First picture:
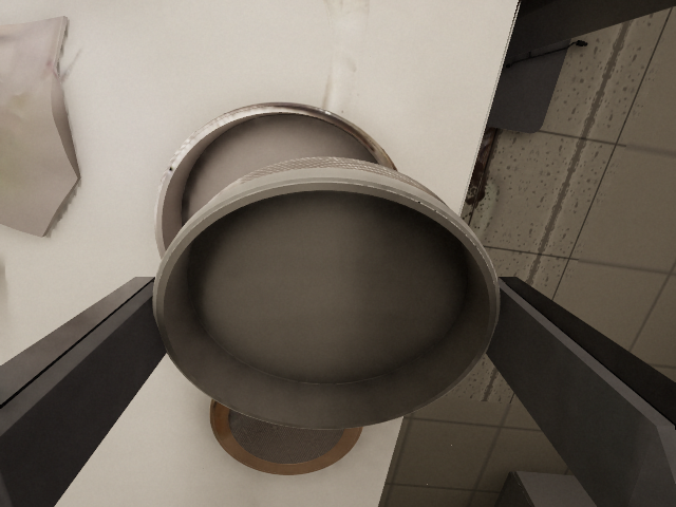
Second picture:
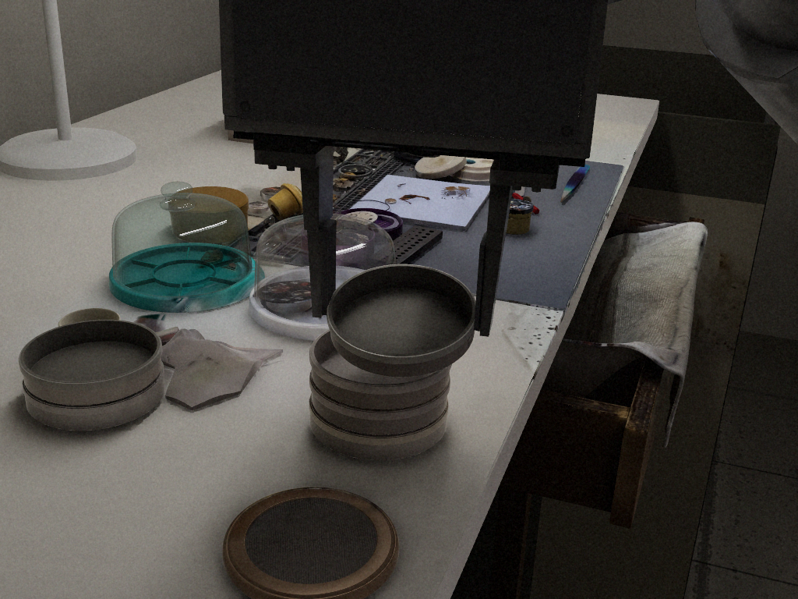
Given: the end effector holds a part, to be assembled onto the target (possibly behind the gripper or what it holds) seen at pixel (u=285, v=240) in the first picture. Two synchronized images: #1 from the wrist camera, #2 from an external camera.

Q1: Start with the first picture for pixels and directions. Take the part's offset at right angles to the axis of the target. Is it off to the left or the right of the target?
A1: right
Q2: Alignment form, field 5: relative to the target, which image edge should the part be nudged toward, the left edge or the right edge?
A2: Left edge
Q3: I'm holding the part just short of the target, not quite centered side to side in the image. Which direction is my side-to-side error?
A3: Rightward.
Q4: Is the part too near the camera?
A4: No
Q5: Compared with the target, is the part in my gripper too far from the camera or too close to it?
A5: It's too far from the camera.
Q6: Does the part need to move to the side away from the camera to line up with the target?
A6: No
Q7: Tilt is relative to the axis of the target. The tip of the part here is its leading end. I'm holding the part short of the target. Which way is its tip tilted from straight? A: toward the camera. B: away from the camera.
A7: A
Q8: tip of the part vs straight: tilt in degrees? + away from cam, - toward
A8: -13.0°
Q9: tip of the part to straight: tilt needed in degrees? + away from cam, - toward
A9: +13.0°
